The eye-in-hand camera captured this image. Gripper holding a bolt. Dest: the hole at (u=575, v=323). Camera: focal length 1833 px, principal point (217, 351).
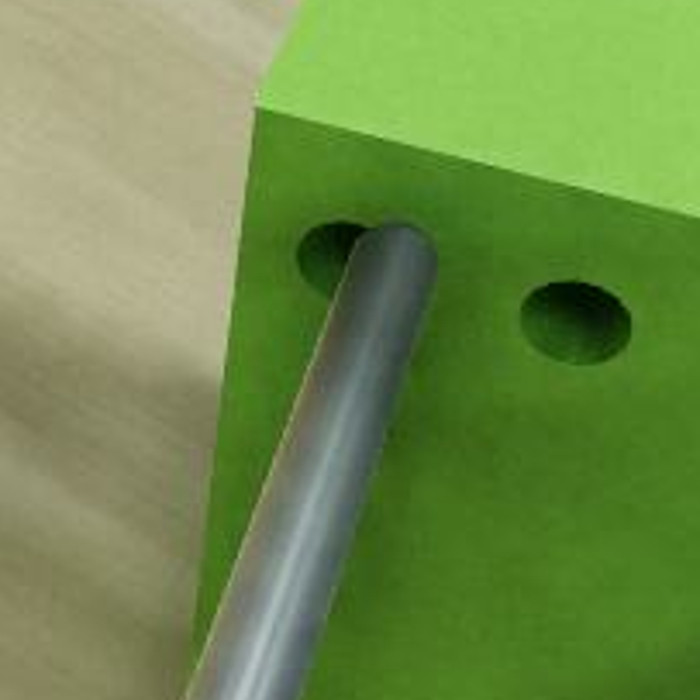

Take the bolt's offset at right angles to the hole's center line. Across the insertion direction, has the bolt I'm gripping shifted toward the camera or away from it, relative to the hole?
It has shifted toward the camera.
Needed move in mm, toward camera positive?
-3.0 mm
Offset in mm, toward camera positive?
3.0 mm
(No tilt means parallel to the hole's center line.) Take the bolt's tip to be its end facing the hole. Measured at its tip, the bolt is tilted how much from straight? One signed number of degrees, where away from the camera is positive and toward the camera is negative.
-4°
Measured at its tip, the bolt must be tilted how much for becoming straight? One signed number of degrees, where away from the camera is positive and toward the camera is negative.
+4°
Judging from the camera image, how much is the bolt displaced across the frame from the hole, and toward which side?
9.2 mm toward the left
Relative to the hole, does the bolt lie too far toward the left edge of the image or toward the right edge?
It lies too far toward the left edge.
